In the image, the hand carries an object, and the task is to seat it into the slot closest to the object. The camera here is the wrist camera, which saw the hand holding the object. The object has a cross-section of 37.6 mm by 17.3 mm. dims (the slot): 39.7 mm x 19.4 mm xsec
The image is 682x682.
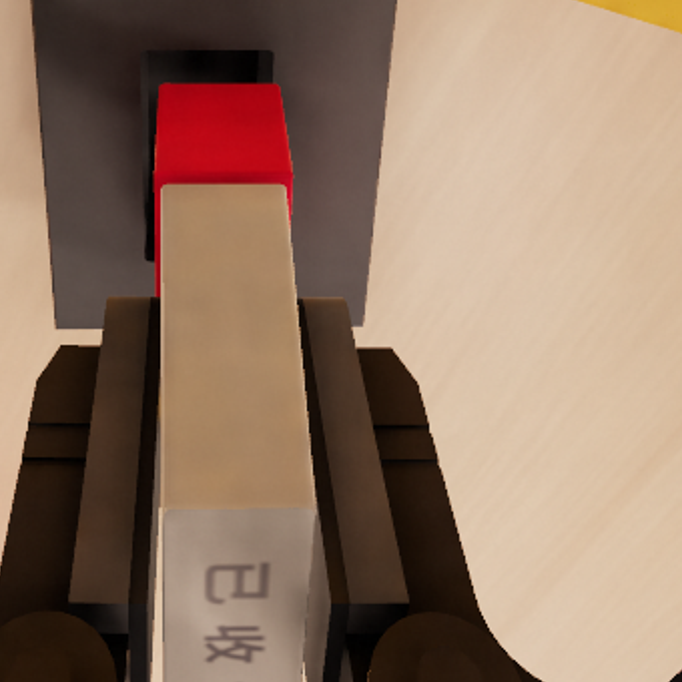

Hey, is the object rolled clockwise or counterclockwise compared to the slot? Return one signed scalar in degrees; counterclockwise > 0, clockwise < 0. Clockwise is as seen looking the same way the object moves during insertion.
0
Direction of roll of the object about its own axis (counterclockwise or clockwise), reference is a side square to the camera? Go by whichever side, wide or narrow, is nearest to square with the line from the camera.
Clockwise
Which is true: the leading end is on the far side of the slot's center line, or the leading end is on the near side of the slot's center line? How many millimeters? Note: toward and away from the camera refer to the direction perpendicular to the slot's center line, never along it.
2.3 mm to the far side
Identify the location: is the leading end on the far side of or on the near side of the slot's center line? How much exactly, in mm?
2.3 mm to the far side
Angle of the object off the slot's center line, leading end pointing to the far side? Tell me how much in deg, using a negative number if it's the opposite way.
1
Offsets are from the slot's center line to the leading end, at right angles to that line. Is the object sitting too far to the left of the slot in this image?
No
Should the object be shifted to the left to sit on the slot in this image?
Yes
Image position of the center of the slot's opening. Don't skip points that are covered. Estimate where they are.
x=206, y=161
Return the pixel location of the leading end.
x=217, y=188
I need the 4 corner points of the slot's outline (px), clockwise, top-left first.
x=140, y=50, x=274, y=50, x=264, y=260, x=144, y=261
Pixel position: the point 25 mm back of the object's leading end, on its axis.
x=222, y=313
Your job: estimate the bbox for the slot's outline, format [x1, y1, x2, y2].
[140, 50, 274, 261]
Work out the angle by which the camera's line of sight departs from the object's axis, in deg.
38
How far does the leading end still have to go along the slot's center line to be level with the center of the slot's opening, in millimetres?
3.7 mm
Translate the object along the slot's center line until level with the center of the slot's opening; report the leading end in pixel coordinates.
x=216, y=173
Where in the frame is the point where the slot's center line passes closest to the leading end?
x=206, y=177
